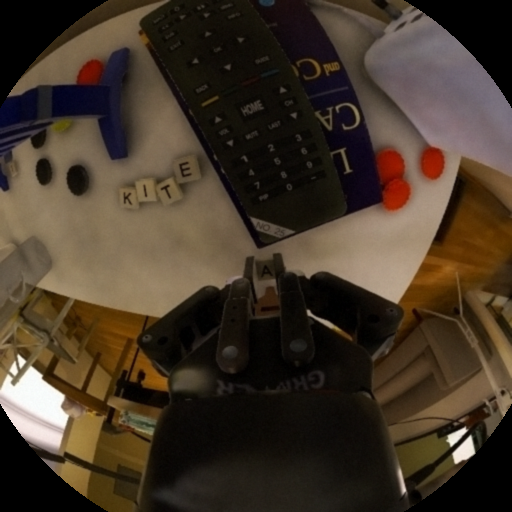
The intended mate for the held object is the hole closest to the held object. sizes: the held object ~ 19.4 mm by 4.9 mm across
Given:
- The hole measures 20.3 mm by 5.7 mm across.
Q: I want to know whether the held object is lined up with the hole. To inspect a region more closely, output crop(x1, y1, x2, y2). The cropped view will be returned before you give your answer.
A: crop(220, 230, 320, 330)
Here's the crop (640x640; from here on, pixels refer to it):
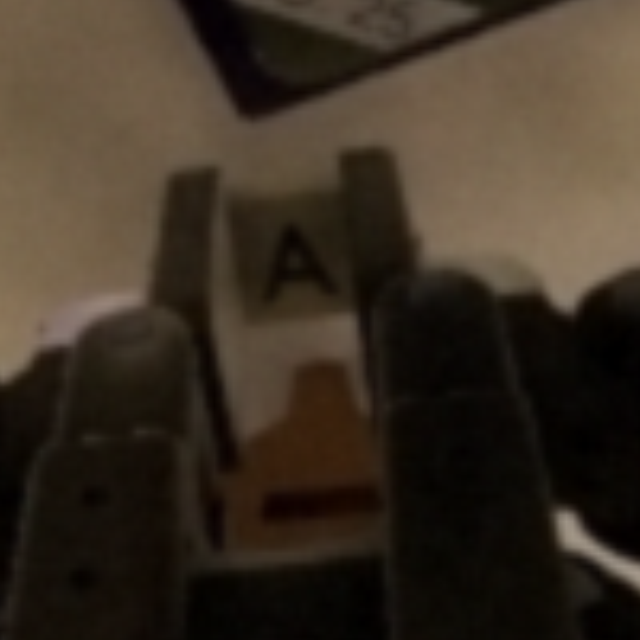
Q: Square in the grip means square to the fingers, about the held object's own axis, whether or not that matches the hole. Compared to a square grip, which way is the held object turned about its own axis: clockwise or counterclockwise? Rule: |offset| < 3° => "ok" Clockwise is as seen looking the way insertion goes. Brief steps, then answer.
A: Across its leading end, its midline runs from (231, 322) to (375, 304)
Square in the fingers, that would run from (231, 322) to (375, 304)
So it's rolled about 0°
Answer: ok
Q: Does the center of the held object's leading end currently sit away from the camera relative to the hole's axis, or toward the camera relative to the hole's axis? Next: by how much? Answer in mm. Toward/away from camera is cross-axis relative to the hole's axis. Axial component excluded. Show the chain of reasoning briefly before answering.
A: Leading end at (303, 313), hole at (328, 502)
Gap along the axis ≈ 33.7 mm
Pushed straight in, it lands at (325, 480)
Its miss has a component of 22.0 px away from the camera
Scale that way ≈ 5.0 px/mm
Offset = 22.0 / 5.0 = 4.4 mm
Answer: Away, 4.4 mm
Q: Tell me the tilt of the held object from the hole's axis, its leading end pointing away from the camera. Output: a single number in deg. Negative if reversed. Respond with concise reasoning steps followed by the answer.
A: Leading end at (303, 313)
10 mm back along its center line: (293, 249)
If it were straight, that would be at (295, 255)
The difference has a component of 6.2 px away from the camera
At about 4.8 px/mm, that's 6.2 / 4.8 = 1.3 mm
Its back end leans asin(1.3 / 10) = 7° that way, so its leading end points toward the camera
Answer: -7
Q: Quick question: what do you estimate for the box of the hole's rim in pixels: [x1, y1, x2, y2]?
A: [259, 481, 398, 523]
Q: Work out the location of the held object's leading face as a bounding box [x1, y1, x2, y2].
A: [231, 295, 375, 331]
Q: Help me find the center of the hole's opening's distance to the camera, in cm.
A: 19.5 cm
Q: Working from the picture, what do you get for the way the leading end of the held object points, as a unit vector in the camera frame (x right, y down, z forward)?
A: [0.15, 0.88, 0.45]
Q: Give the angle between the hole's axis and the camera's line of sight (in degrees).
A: 41°
